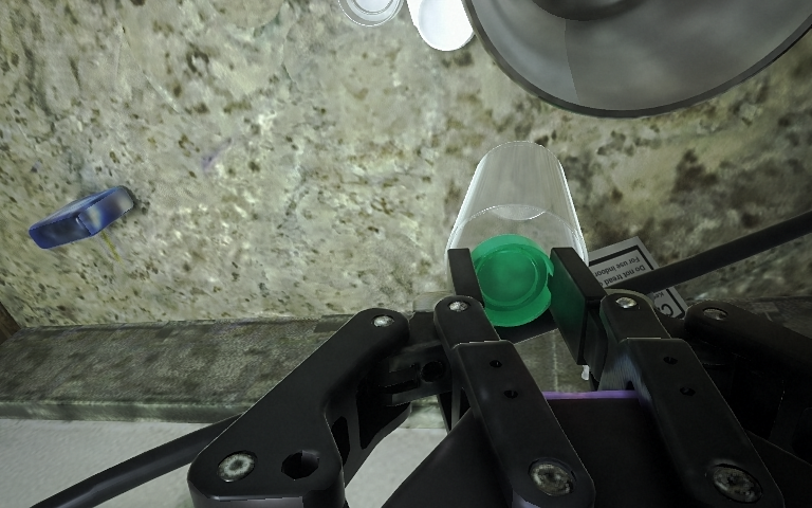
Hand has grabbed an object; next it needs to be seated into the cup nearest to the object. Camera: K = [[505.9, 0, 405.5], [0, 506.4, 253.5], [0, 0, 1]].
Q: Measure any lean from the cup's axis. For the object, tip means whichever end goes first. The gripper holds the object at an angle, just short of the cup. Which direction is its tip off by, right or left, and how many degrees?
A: Left, 11.4 degrees
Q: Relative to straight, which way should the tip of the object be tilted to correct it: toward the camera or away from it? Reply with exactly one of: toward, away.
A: toward
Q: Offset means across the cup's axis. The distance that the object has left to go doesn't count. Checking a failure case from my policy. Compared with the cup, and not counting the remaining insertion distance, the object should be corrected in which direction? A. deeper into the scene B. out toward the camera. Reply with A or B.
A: A
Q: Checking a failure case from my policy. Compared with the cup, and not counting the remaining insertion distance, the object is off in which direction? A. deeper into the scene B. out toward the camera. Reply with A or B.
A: B
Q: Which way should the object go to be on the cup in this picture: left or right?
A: right
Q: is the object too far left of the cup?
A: yes
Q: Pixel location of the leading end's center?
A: [506, 274]
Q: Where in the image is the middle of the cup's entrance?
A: [513, 266]
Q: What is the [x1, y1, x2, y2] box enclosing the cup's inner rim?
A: [448, 207, 583, 319]
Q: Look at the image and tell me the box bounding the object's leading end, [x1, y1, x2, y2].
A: [462, 233, 550, 313]
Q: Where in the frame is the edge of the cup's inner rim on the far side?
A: [510, 318]
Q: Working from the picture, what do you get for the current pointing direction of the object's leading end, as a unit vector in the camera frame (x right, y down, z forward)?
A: [0.01, -0.38, 0.92]
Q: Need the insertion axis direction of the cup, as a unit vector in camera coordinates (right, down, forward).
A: [0.20, -0.53, 0.82]
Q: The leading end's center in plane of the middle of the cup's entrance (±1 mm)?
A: No
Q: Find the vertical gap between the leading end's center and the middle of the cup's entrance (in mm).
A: 16.3 mm
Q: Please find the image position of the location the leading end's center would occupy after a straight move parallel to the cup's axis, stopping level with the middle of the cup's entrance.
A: [507, 249]
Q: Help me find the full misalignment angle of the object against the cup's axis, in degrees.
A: 15.0°
